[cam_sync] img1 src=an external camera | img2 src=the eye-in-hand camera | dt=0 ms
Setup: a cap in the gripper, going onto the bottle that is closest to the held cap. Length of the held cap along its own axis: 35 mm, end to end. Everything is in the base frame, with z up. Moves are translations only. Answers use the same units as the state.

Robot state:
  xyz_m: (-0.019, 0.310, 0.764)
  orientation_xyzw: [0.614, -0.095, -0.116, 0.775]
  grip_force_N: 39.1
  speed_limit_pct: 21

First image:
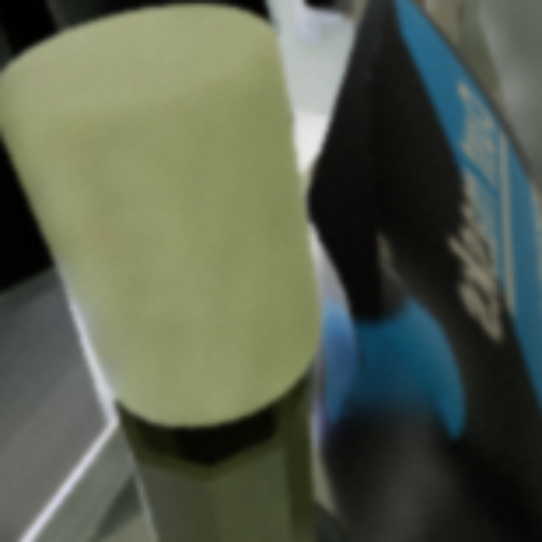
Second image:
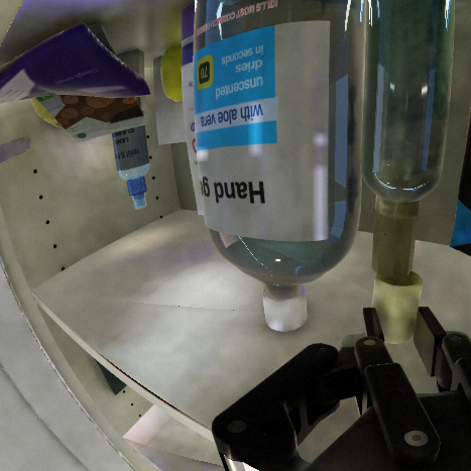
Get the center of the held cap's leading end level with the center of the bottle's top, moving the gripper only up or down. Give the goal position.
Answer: (-0.019, 0.310, 0.761)
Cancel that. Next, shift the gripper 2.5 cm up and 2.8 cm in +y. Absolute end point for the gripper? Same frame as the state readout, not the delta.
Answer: (-0.019, 0.338, 0.789)
